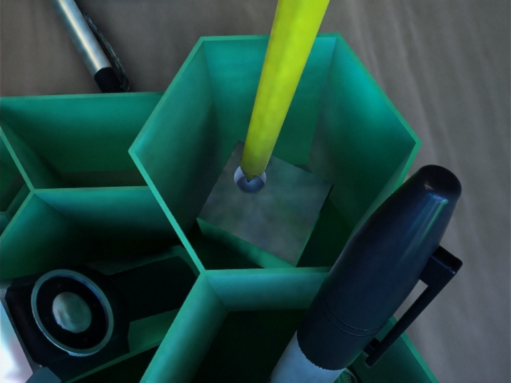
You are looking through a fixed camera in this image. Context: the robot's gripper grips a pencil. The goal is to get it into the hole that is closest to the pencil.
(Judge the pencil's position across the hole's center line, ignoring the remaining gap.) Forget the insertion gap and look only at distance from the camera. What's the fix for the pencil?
Move it away from the camera.
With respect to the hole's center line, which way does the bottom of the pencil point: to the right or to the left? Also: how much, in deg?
left, 5°
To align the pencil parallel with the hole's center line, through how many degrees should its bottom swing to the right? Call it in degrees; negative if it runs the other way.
5
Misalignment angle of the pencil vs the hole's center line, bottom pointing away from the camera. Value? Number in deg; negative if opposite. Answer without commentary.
1
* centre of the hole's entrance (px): [250, 177]
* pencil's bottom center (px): [248, 181]
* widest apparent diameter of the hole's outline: 32 px
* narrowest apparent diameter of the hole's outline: 30 px
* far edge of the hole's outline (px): [249, 162]
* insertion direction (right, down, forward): [0.00, 0.28, 0.96]
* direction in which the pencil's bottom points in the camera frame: [-0.10, 0.27, 0.96]
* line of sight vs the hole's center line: 18°
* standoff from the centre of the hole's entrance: 1 mm
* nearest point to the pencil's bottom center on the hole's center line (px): [250, 176]
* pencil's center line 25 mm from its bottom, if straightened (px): [247, 152]
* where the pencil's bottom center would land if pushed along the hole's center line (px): [248, 182]
